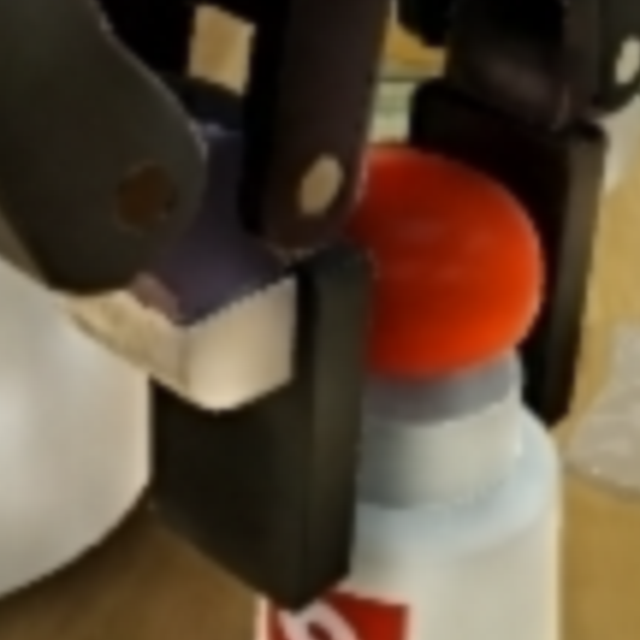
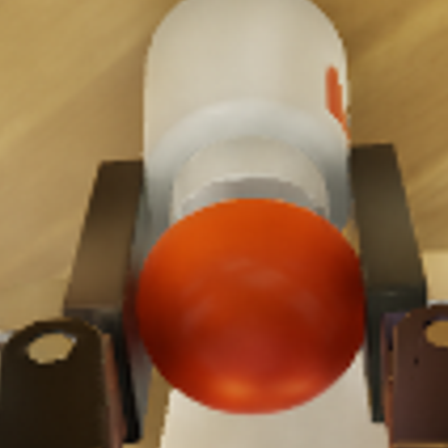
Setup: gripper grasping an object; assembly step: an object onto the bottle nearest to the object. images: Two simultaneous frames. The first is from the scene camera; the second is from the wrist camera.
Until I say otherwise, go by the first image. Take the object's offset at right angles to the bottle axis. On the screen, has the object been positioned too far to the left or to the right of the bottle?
It has been positioned too far to the left.
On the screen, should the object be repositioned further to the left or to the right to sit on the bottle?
It should be repositioned further to the right.
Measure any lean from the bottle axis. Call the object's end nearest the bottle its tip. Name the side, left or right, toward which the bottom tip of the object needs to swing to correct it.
right
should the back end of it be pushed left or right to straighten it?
left
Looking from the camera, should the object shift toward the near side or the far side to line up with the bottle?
Near side
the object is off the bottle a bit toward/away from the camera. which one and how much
away, 2 mm
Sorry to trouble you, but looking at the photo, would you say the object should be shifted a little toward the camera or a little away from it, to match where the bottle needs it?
toward
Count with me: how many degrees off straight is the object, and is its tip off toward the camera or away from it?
3 degrees, away from the camera.
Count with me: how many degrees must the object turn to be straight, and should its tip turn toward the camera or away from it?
3 degrees, toward the camera.
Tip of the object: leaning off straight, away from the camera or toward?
Away
